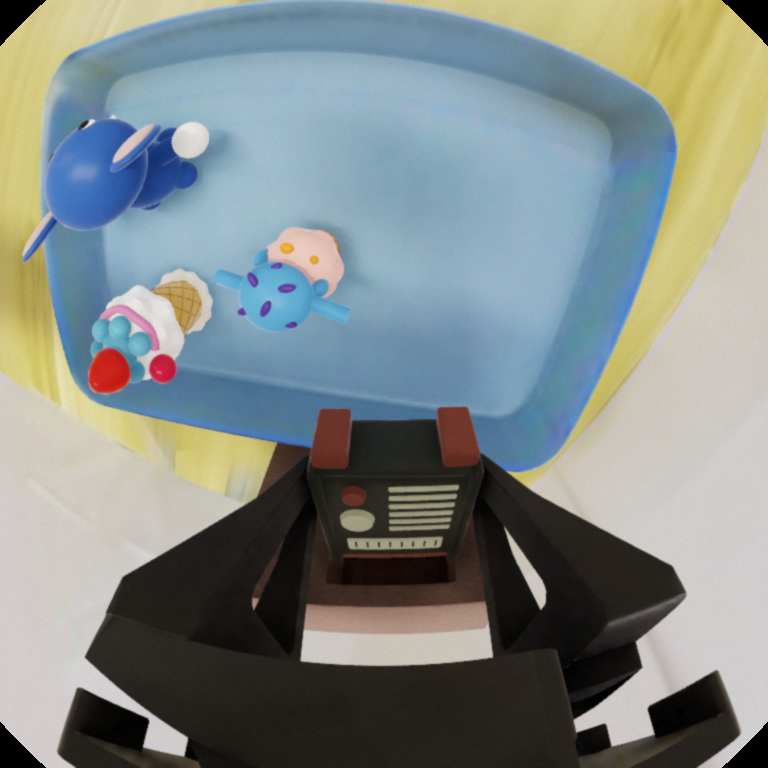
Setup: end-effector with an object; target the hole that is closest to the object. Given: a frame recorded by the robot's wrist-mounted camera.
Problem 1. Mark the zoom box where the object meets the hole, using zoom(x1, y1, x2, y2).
zoom(290, 400, 590, 700)
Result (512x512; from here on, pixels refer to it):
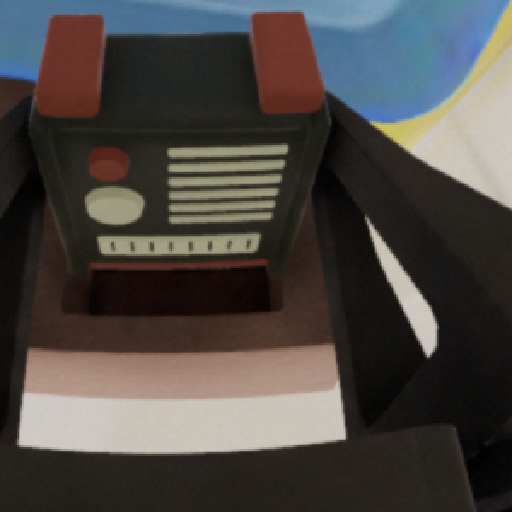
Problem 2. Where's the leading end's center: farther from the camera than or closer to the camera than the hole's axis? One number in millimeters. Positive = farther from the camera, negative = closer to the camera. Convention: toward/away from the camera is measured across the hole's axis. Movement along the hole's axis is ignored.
+5.5
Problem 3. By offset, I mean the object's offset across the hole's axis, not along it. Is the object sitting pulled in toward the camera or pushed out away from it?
Pushed out away from the camera, 5.5 mm.
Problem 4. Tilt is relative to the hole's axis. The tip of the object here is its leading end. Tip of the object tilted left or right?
Left
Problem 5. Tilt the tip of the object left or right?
Right
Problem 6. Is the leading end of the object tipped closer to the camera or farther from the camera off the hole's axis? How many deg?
4° farther
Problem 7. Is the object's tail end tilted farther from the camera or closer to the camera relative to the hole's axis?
closer
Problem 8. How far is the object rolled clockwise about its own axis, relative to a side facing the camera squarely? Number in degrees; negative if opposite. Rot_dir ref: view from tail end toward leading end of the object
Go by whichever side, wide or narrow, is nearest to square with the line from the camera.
-1
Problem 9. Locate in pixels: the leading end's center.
(177, 236)
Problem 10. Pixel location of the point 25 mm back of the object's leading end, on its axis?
(178, 181)
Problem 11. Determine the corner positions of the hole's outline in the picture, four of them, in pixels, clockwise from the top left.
(74, 218), (273, 213), (284, 310), (60, 313)
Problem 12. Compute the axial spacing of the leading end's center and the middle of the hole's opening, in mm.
4.0
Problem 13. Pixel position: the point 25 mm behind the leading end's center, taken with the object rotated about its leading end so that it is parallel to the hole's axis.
(171, 175)
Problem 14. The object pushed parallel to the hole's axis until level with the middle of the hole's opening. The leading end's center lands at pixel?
(178, 245)
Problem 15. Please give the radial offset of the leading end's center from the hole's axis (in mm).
5.9
